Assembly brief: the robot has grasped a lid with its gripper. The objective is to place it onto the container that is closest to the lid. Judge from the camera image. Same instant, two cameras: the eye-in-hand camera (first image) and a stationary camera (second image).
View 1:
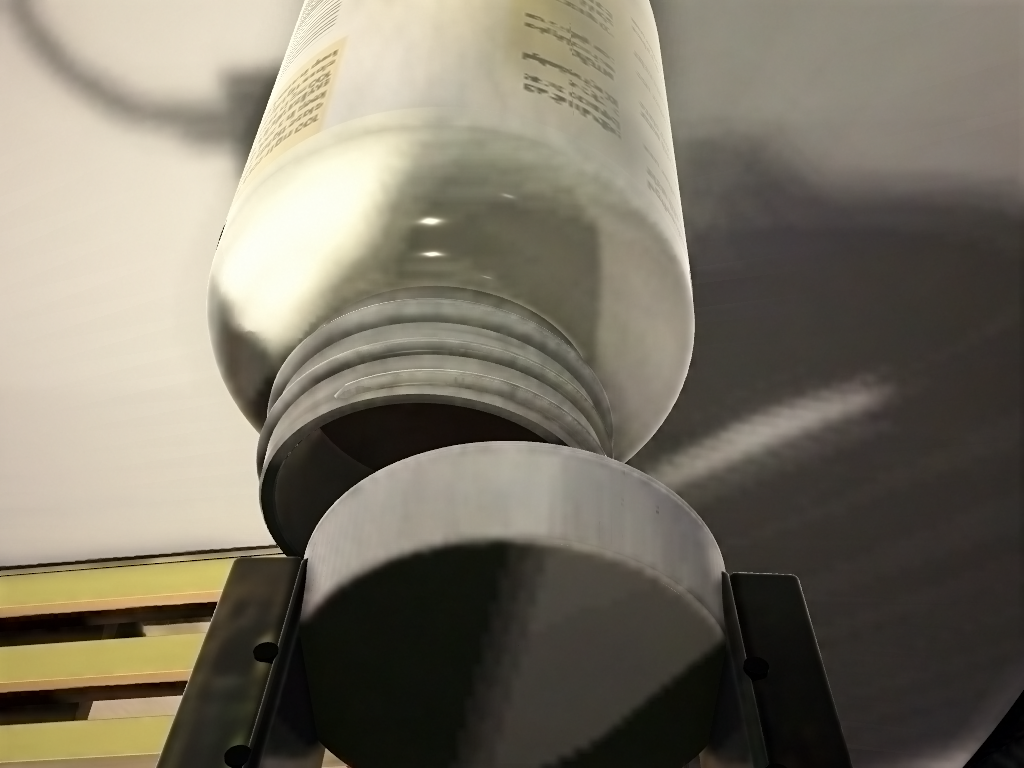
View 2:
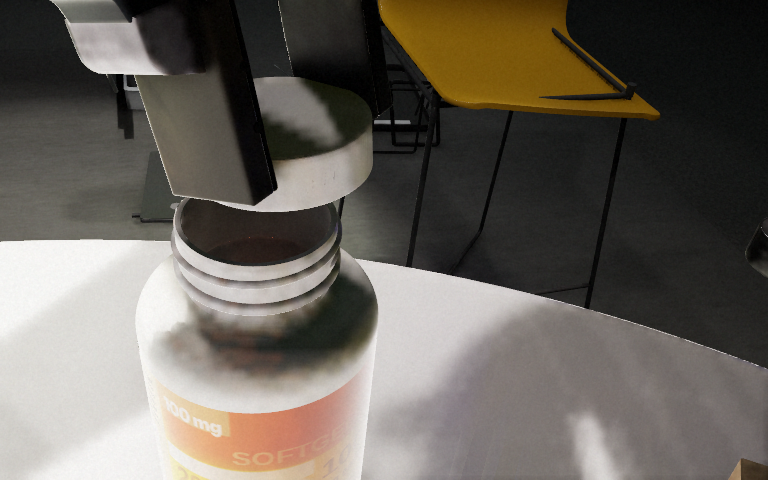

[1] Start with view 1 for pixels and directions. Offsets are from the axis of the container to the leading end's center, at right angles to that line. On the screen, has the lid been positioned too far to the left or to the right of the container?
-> It has been positioned too far to the right.

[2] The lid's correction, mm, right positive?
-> -8.5 mm

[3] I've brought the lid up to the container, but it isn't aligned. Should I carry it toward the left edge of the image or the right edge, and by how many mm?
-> The left edge, 8.5 mm

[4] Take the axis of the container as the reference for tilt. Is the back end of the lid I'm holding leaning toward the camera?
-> Yes.
